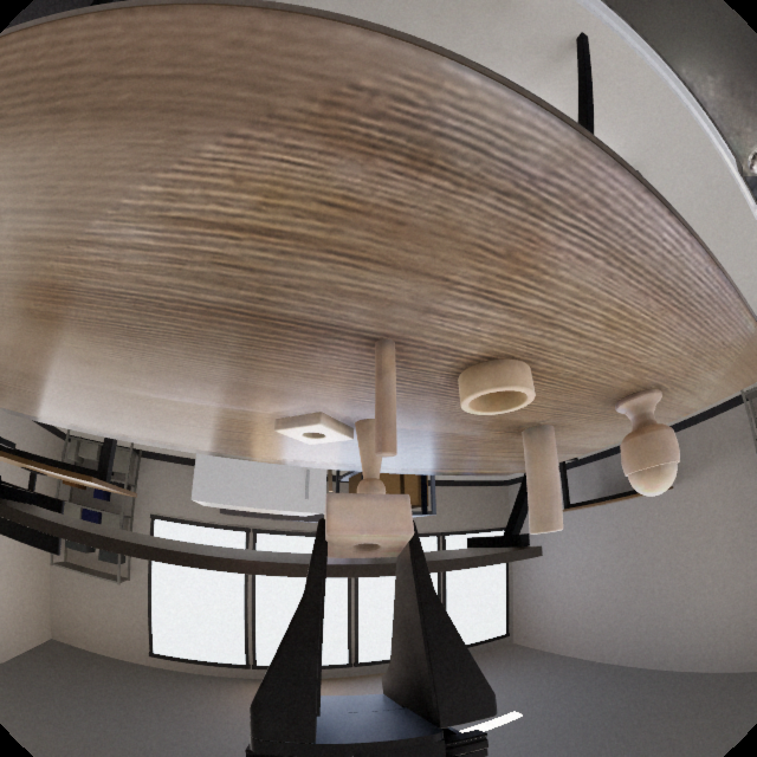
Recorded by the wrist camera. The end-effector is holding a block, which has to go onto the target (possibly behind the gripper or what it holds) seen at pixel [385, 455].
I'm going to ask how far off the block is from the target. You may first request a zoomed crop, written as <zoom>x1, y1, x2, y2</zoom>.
<zoom>250, 410, 420, 580</zoom>
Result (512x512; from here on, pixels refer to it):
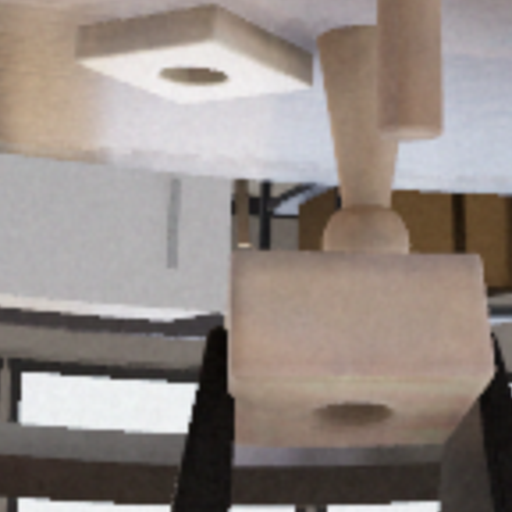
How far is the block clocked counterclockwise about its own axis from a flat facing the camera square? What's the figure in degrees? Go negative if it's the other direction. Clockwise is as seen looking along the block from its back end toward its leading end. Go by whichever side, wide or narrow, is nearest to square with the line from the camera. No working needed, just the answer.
-8
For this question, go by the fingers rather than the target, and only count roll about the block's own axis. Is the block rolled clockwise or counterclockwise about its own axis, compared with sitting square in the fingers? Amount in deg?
0°
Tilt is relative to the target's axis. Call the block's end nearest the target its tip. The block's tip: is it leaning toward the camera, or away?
away
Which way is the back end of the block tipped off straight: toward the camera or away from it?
The back end is tipped toward the camera.
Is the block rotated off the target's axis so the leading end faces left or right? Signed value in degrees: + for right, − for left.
-4
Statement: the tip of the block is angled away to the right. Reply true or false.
false
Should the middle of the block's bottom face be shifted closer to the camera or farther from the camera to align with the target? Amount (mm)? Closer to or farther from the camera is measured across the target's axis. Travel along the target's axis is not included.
closer, 3 mm
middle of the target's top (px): (409, 135)
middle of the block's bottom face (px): (344, 300)
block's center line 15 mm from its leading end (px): (351, 410)
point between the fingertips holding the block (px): (357, 346)
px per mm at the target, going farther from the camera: 1.7
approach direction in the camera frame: [0.00, -0.91, 0.42]
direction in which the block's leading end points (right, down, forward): [-0.07, -0.71, 0.70]
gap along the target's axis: 21 mm
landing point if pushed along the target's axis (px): (345, 140)
